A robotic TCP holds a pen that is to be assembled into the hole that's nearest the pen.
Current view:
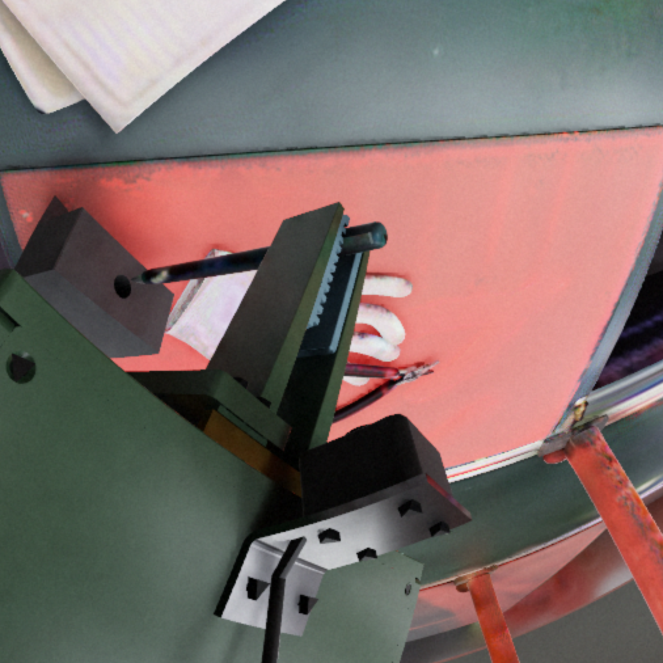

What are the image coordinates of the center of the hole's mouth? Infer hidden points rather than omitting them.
x=122, y=286
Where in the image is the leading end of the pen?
x=132, y=279
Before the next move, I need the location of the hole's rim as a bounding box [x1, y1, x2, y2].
[114, 274, 130, 298]
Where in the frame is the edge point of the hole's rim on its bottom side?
x=125, y=298
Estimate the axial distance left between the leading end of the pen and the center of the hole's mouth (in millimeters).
10.8
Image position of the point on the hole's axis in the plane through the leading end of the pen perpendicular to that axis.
x=137, y=283
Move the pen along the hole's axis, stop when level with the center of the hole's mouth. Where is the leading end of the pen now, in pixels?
x=117, y=283
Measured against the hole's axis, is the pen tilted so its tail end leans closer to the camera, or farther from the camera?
Closer
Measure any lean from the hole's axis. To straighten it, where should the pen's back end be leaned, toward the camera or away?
It should be leaned away from the camera.
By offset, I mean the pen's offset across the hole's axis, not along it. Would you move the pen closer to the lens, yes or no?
No
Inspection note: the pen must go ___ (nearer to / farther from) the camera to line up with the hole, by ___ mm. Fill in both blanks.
Farther from, 3.1 mm
